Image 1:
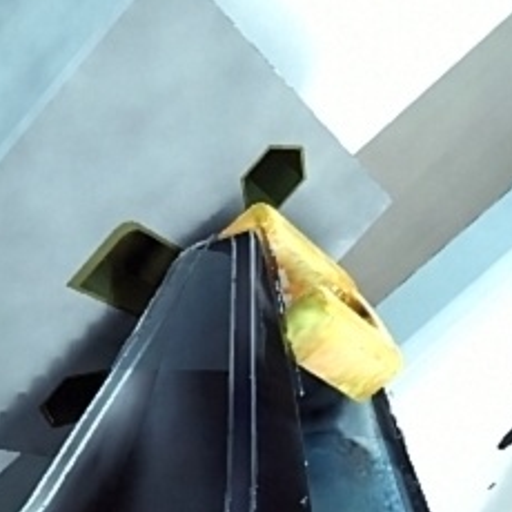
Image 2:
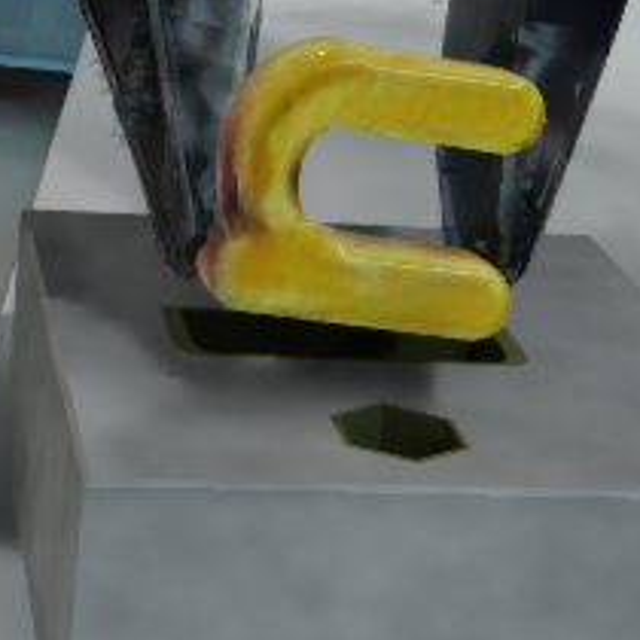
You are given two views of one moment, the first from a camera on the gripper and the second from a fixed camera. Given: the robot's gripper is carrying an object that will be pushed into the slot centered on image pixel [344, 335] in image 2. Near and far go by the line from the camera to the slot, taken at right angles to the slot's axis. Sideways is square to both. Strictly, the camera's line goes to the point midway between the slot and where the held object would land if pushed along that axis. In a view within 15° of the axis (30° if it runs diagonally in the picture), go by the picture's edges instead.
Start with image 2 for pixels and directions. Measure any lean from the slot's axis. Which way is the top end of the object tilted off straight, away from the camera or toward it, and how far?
Away from the camera, 9 degrees
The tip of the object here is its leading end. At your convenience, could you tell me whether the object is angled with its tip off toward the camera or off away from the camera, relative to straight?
Toward
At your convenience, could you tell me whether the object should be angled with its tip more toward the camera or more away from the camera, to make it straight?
Away
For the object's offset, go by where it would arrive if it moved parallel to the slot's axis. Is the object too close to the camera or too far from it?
Too close
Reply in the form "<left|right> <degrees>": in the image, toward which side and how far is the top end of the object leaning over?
right 3
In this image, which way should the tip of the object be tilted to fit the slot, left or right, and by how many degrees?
Right, 3 degrees
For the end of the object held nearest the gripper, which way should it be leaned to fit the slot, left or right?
left
